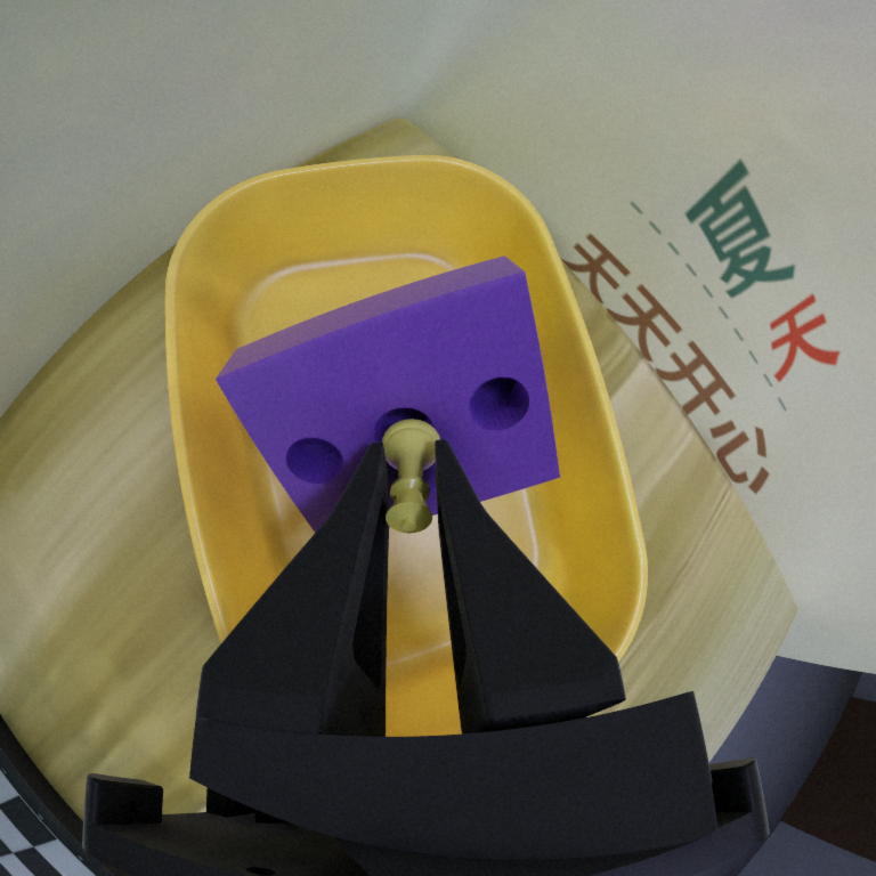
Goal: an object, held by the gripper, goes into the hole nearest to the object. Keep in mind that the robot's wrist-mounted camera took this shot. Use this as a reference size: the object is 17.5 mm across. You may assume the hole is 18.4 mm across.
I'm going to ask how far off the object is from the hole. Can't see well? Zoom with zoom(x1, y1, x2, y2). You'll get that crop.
zoom(280, 360, 470, 550)
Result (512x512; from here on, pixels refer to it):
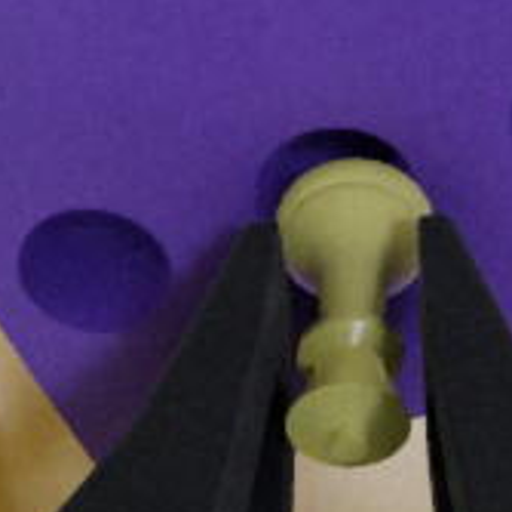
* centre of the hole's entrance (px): x=334, y=198
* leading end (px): x=354, y=221
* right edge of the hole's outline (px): x=417, y=191
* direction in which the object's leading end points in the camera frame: [-0.05, -0.59, 0.81]
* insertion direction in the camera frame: [-0.11, -0.58, 0.81]
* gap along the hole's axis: 1.9 mm
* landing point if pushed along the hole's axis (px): x=353, y=211
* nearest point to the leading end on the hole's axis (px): x=335, y=208
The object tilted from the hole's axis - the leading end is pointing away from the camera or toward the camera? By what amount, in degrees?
0°
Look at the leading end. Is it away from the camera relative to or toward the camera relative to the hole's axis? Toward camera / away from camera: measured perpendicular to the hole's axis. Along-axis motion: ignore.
away
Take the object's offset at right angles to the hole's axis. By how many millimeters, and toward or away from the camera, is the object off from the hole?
1.9 mm away from the camera.
